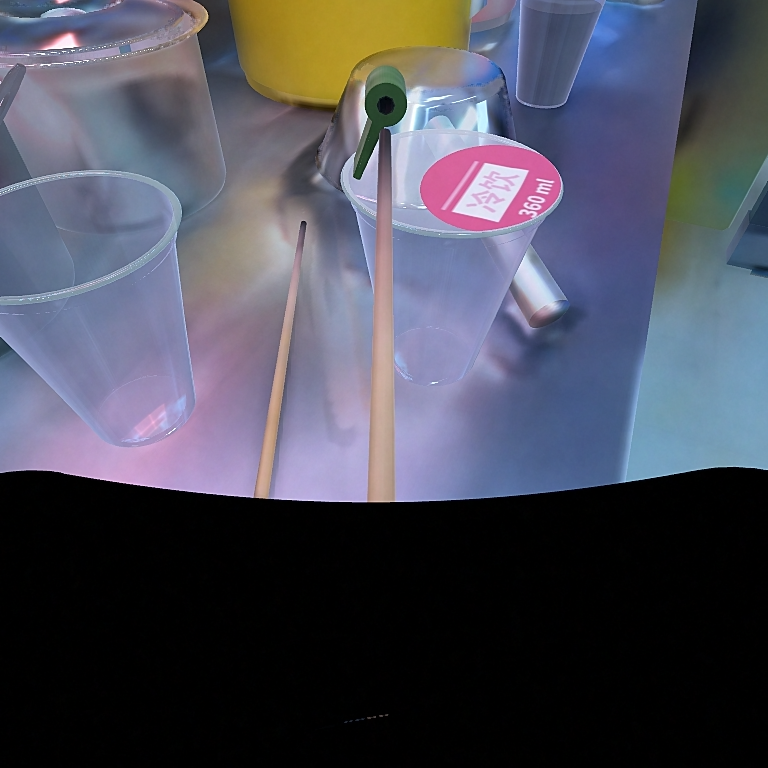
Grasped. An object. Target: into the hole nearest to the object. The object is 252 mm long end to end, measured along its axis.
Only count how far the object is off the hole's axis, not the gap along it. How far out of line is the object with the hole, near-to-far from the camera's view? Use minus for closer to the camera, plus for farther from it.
+5 mm

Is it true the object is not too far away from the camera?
No

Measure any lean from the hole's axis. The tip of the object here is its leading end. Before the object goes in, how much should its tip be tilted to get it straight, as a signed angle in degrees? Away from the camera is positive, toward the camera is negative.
+5.2°
